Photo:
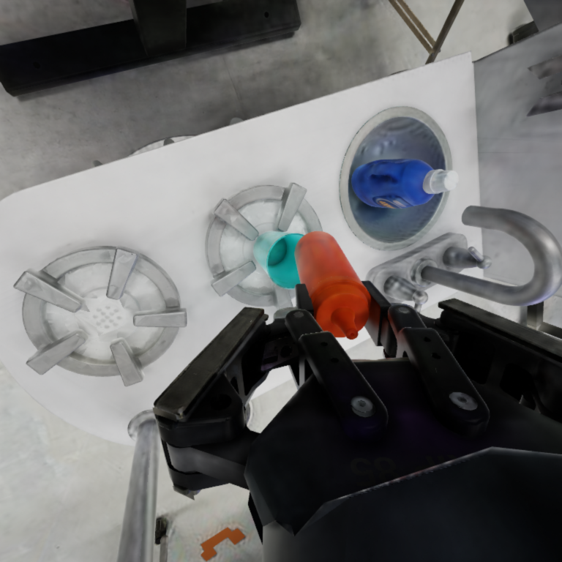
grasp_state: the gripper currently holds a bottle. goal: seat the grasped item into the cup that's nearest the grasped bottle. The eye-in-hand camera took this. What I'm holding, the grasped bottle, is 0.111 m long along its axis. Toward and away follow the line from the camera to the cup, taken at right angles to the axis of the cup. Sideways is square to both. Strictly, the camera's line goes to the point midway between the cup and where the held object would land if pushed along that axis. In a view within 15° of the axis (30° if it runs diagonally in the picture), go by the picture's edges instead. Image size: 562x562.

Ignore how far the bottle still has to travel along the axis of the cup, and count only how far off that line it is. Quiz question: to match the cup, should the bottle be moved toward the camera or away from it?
Toward it
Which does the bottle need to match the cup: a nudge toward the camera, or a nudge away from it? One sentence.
It needs a nudge toward the camera.
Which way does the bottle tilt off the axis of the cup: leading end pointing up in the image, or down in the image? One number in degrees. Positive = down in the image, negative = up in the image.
-15
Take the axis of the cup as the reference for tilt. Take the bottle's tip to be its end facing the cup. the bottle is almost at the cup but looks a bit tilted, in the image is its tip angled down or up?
its tip is angled up.
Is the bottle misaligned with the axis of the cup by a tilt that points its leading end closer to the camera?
No
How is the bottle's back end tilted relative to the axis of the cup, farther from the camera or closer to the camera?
Closer
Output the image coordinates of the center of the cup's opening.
(293, 262)
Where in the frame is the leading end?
(316, 252)
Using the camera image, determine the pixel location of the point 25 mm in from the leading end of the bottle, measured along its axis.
(321, 263)
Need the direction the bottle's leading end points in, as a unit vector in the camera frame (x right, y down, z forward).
[-0.03, -0.42, 0.91]
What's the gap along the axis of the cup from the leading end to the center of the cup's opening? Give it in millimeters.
15.7 mm
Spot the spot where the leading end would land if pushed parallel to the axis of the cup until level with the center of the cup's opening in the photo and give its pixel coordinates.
(308, 249)
